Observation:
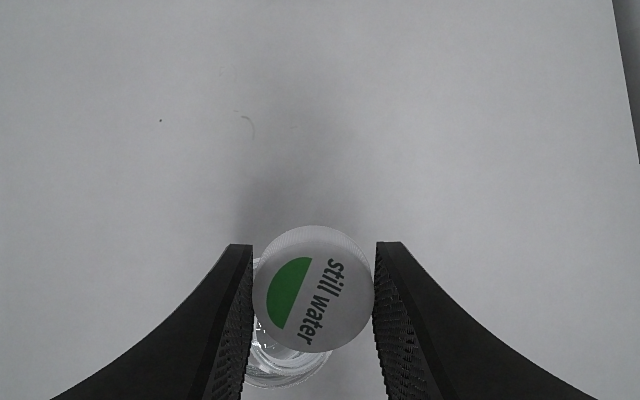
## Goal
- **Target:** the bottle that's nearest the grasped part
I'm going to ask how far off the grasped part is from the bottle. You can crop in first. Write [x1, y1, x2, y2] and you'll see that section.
[100, 100, 400, 400]
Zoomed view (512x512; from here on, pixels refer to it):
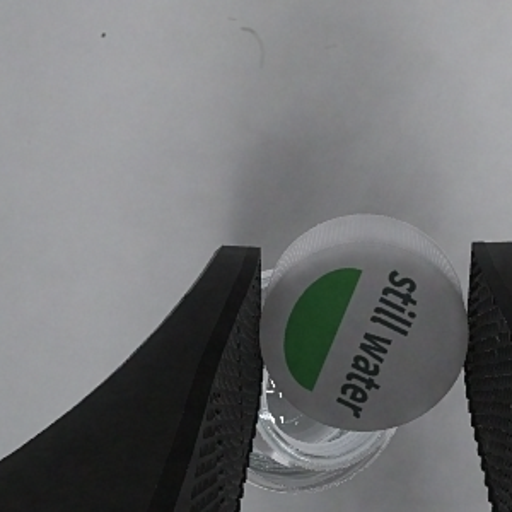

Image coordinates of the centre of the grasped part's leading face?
x=364, y=307

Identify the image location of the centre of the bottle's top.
x=327, y=392

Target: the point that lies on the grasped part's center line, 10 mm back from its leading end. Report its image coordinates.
x=364, y=335

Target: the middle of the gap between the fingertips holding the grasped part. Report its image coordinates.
x=363, y=301

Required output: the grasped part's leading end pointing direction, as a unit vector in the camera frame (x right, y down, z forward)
[-0.01, -0.25, 0.97]

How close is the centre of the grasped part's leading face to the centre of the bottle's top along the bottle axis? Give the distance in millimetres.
Hard to tell when looking along the axis: about 8 to 24 mm. A side view would help.

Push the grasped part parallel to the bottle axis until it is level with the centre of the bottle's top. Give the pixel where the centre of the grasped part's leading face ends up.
x=348, y=311

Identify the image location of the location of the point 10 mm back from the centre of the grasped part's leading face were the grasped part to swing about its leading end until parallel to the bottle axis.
x=374, y=304

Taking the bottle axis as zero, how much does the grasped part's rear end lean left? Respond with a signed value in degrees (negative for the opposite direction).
8

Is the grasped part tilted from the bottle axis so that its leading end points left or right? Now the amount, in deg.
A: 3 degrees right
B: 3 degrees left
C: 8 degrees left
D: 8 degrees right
D

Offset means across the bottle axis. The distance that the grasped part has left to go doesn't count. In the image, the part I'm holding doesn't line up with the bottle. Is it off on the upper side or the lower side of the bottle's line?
upper

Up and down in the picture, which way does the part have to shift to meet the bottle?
Down

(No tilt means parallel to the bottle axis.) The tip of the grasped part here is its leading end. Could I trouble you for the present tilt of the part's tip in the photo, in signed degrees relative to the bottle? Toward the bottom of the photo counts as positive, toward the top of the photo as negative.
-27°

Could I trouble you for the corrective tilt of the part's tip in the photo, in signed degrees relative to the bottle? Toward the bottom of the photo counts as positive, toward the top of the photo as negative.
+27°
